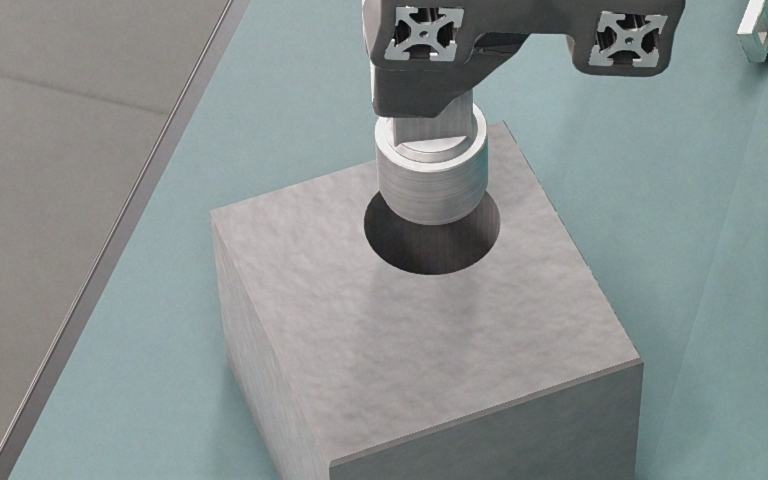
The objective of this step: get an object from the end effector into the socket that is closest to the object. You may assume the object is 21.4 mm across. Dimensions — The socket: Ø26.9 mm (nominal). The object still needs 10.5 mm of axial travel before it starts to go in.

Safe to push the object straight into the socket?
Yes. It's lined up and straight, so slide it straight in.
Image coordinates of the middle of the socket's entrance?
(432, 222)
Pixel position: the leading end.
(433, 187)
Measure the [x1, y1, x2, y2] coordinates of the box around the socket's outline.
[363, 171, 500, 275]
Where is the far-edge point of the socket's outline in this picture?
(431, 170)
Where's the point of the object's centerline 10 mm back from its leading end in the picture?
(432, 152)
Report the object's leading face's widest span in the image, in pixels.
105
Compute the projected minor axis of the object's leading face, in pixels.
78
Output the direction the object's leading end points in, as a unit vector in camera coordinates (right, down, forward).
[0.04, 0.65, 0.76]
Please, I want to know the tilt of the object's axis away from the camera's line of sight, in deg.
42.0
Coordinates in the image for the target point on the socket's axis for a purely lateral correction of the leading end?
(431, 187)
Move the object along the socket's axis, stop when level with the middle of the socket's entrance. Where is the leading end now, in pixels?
(433, 223)
